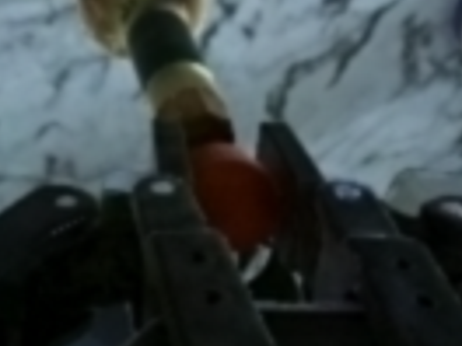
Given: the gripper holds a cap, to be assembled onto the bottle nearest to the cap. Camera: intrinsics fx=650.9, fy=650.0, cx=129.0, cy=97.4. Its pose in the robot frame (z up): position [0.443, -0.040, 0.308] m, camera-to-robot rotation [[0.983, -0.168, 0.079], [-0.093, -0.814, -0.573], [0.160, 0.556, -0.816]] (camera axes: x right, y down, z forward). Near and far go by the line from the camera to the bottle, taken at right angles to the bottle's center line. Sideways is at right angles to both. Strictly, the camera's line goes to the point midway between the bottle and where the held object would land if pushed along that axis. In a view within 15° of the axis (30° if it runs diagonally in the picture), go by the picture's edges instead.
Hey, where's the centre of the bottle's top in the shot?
(201, 141)
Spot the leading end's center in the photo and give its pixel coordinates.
(217, 184)
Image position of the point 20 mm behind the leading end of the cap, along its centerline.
(233, 213)
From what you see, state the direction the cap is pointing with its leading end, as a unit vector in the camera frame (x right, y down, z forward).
[-0.05, -0.20, 0.98]
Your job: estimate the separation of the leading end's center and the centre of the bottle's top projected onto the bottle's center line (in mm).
11 mm
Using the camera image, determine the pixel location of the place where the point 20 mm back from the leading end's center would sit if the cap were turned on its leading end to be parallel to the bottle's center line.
(240, 242)
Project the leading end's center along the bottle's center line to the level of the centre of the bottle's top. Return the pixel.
(206, 157)
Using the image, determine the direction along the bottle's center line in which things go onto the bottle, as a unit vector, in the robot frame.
[0.00, 0.00, -1.00]
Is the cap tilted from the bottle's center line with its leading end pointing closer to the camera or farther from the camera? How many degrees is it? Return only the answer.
farther, 23 degrees
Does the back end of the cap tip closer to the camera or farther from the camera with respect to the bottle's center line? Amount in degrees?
closer, 23 degrees
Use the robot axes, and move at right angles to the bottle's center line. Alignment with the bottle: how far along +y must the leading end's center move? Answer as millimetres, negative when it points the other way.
6
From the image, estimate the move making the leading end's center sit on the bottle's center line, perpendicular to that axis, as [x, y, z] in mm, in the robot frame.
[-1.2, 5.9, 0.0]
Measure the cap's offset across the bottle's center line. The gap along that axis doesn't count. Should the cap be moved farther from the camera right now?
No
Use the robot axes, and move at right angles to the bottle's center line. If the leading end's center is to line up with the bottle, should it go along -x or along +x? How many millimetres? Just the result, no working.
-x, 1 mm
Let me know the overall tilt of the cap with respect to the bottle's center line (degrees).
23 degrees
